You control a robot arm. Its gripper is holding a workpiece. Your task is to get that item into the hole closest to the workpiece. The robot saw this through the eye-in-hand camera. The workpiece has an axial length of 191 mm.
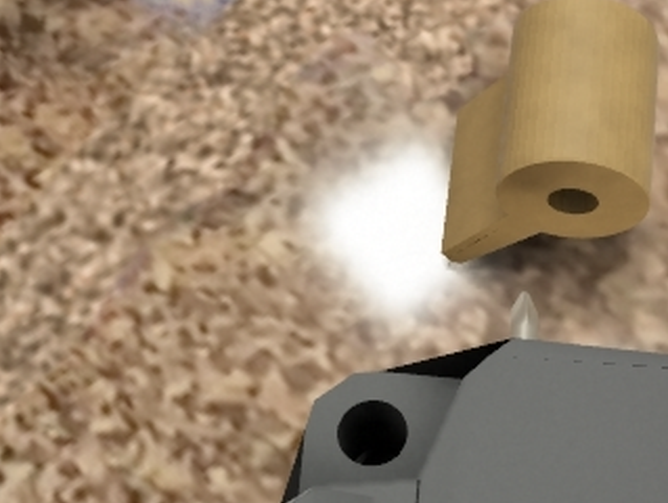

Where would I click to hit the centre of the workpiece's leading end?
(525, 292)
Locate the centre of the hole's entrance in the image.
(573, 201)
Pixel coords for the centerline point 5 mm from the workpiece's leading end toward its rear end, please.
(524, 312)
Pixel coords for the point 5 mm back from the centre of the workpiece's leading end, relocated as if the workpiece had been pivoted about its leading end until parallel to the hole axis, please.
(522, 317)
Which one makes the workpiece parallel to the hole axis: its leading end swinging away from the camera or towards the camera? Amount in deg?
17 degrees towards
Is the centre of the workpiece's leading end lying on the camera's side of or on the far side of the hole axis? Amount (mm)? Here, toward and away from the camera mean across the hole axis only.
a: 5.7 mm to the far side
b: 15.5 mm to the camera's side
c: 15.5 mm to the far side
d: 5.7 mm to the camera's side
d
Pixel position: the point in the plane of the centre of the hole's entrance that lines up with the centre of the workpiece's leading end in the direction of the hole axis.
(535, 183)
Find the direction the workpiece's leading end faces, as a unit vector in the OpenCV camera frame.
[-0.03, -0.79, 0.61]
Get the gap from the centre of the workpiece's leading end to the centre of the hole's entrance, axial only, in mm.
23.7
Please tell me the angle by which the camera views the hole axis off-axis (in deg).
61
